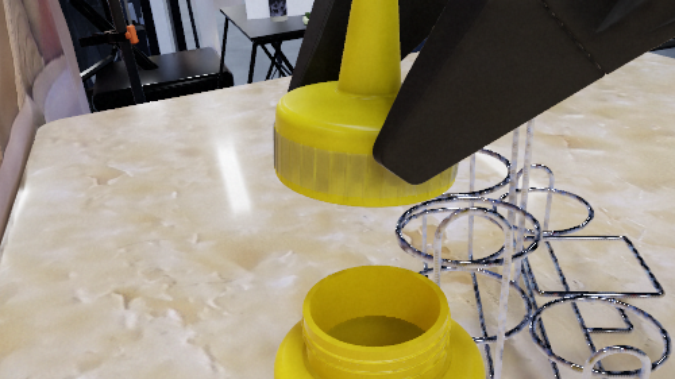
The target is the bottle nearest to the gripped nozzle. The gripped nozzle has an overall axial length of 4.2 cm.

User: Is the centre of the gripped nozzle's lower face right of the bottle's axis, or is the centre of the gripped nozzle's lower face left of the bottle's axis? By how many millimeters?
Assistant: Left, 1.1 mm
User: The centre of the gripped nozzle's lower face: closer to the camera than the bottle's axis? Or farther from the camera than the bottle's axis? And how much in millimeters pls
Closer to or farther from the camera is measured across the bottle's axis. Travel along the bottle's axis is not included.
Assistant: Farther, 17.9 mm
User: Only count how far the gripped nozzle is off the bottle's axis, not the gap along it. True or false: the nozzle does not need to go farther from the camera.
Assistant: True
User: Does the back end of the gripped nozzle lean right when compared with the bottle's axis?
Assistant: Yes
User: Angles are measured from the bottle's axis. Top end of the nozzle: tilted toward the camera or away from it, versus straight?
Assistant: Away
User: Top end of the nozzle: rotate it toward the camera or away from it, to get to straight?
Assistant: Toward
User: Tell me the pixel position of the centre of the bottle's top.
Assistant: (374, 303)
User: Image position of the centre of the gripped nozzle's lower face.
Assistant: (363, 170)
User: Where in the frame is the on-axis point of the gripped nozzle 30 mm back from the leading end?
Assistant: (373, 24)
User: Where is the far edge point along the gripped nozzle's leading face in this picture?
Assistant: (362, 141)
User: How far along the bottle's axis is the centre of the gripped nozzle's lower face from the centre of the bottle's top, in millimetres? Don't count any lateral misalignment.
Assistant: 22.6 mm
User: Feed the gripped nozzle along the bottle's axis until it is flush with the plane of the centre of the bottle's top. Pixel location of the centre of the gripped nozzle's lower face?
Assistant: (367, 258)
